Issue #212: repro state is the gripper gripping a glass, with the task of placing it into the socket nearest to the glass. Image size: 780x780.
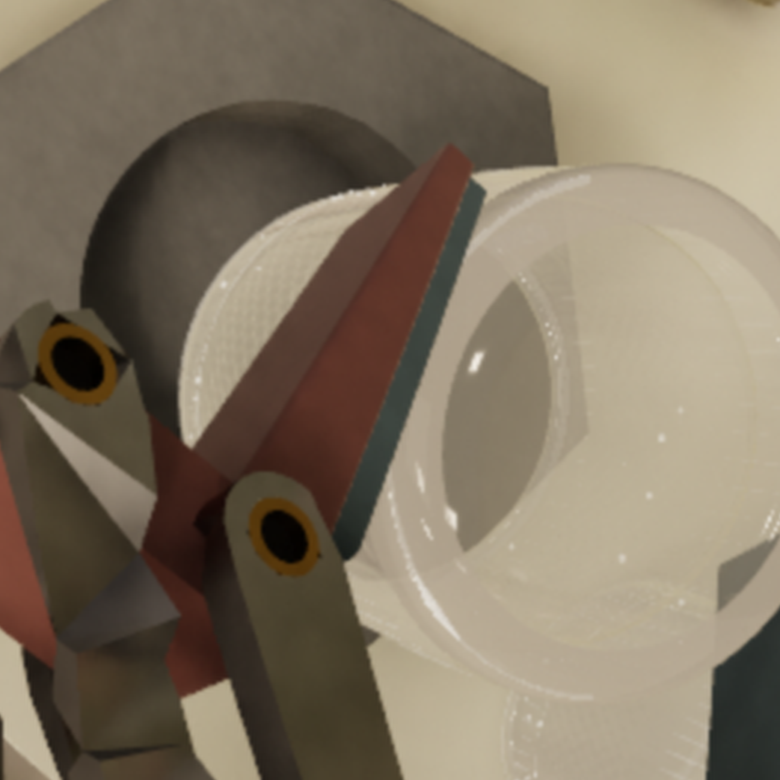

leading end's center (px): [382, 397]
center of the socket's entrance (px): [284, 306]
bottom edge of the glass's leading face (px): [351, 599]
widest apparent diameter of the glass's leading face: 407 px
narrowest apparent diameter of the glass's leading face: 385 px
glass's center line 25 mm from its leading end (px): [431, 407]
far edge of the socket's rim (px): [464, 338]
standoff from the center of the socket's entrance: 10.6 mm
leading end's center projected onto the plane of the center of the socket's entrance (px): [360, 392]

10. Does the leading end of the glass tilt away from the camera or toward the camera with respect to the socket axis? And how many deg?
away, 6 deg

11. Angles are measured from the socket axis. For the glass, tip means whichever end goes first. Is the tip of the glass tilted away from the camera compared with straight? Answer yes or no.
yes

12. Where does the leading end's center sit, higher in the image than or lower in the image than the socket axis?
lower

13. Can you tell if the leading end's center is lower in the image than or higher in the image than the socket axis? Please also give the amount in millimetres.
lower, 14.7 mm

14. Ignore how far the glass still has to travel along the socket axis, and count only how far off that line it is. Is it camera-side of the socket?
No.

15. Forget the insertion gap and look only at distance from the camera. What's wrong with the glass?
Too far from the camera.
